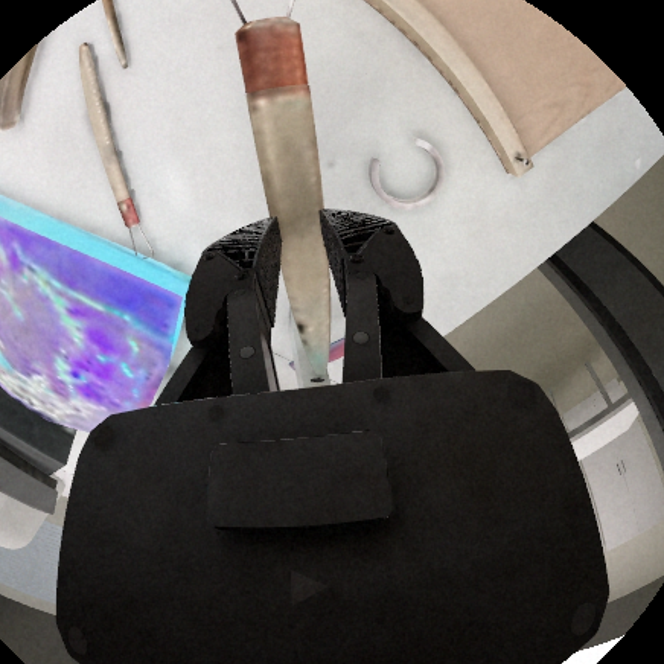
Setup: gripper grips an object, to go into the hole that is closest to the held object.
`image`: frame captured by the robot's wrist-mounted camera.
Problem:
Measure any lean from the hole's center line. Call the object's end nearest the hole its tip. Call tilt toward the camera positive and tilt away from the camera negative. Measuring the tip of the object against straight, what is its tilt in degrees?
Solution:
-2°
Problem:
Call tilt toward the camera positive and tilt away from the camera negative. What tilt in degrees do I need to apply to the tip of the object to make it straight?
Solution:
+2°
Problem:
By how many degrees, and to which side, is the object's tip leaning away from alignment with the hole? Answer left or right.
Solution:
10 degrees, right
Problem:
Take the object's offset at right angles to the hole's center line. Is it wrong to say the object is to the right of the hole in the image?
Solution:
No
